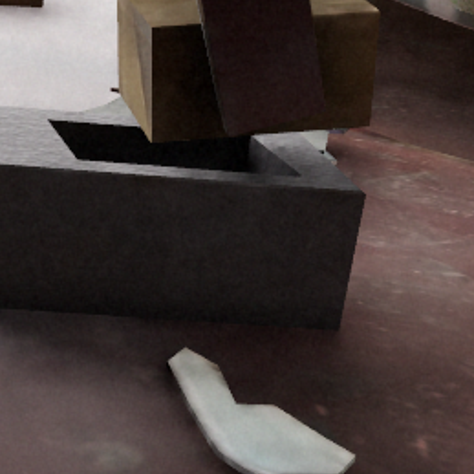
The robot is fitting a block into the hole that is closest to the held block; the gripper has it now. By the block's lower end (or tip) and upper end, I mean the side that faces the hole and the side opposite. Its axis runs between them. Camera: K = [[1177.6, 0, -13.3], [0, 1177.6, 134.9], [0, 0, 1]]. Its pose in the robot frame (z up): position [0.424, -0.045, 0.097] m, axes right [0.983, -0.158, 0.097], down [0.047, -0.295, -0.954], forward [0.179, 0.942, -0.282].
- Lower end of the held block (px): [238, 108]
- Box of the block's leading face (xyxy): [118, 78, 369, 142]
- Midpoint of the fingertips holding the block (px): [246, 70]
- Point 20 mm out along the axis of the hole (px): [181, 64]
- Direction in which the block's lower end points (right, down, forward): [0.06, 0.90, 0.44]
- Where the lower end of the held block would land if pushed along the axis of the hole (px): [232, 143]
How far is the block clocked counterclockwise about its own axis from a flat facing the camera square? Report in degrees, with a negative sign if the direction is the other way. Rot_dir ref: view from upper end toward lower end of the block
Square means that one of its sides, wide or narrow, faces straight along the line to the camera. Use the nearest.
13.9
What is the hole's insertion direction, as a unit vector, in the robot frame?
[0.00, 0.00, -1.00]
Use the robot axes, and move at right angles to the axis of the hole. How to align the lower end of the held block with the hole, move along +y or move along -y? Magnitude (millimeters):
-y, 5.6 mm
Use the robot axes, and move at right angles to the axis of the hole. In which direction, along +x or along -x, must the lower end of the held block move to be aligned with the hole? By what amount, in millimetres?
-x, 17.7 mm
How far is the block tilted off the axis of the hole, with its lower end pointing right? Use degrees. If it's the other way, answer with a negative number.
6.7
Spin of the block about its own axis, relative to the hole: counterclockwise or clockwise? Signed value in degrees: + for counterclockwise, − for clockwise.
-0.7
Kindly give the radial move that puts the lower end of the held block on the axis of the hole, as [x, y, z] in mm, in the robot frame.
[-17.7, -5.6, 0.0]
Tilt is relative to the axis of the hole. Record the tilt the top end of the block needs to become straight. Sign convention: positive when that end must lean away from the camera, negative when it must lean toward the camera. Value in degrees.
11.6°
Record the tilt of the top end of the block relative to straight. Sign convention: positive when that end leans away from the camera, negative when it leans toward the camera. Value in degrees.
-11.6°
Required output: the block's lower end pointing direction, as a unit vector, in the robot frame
[0.18, 0.14, -0.97]
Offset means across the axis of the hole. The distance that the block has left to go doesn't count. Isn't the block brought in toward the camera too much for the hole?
No
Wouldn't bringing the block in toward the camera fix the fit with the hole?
Yes
